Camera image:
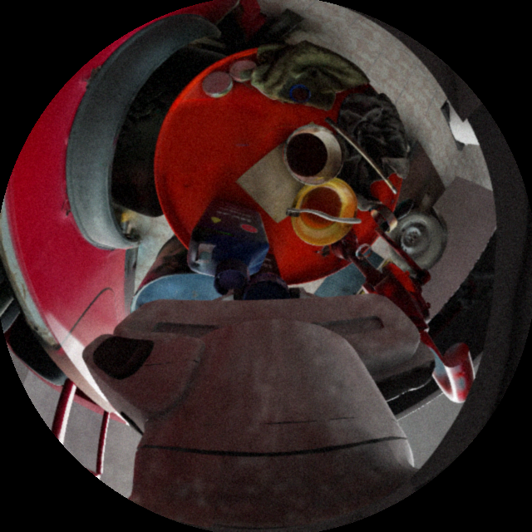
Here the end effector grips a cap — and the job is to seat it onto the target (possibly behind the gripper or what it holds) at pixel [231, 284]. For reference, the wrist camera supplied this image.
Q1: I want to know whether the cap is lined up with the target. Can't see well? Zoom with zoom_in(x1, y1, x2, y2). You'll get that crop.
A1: zoom_in(170, 210, 350, 390)
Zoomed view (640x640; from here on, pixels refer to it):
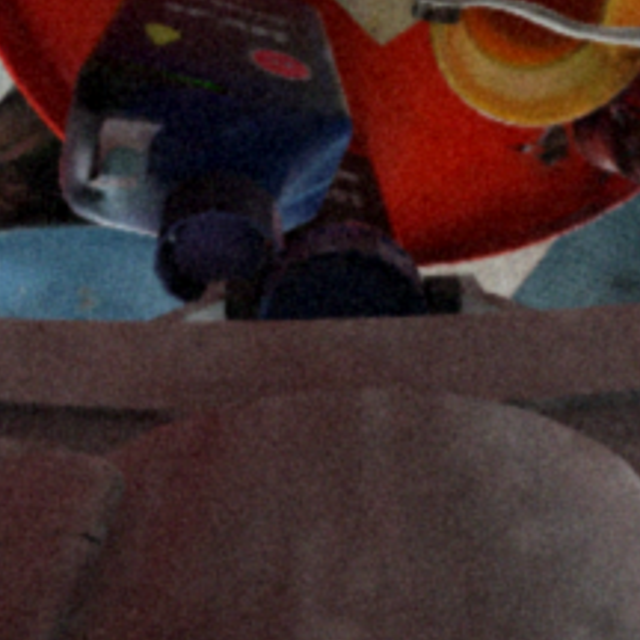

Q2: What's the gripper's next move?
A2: Tilt the cap's back end 6° to the right and 25° further from the camera, pivoting on its leading end. Move the cap 37 mm to the left. Then slide it straight on.
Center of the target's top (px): (218, 265)
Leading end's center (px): (343, 303)
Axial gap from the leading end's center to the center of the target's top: 22 mm
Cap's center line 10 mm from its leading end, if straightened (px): (347, 327)
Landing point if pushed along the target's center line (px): (334, 257)
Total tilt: 26°
